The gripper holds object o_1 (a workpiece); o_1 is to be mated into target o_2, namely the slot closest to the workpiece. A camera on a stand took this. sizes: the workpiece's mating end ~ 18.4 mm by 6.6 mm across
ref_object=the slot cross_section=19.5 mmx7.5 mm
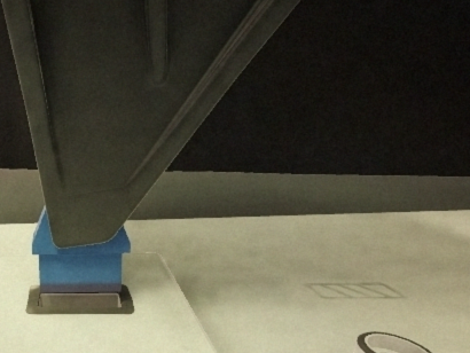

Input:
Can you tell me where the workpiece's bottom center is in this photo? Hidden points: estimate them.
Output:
[78, 286]
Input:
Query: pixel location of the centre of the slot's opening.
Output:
[78, 298]
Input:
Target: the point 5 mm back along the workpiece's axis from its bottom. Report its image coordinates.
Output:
[78, 266]
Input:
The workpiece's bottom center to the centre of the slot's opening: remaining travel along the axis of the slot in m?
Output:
0.003 m
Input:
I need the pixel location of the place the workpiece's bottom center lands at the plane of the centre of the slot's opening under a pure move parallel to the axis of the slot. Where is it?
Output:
[79, 298]
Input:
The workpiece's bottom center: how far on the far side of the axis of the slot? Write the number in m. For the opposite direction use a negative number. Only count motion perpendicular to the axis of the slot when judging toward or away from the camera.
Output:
0.000
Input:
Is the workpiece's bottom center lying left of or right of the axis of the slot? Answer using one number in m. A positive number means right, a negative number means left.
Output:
0.000
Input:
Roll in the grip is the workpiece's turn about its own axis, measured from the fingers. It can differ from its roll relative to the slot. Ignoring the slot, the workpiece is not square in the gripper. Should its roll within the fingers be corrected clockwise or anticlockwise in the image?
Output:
Clockwise
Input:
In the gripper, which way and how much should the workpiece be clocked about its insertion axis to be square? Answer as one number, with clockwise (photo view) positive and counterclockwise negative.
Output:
5°
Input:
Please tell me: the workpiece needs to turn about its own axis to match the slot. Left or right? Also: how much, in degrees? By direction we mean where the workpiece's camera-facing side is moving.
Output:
Left, 4°
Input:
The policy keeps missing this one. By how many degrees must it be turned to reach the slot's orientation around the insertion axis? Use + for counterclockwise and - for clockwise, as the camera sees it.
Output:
-4°
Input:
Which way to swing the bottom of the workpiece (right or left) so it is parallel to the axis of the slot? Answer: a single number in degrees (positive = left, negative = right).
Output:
-1
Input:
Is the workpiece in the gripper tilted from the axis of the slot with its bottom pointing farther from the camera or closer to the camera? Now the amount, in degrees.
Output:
Closer, 9°
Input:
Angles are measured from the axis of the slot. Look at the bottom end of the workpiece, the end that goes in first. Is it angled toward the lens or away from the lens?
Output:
toward
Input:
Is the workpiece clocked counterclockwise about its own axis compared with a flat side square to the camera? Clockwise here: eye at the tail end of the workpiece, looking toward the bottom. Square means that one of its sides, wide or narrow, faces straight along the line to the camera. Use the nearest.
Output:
Yes
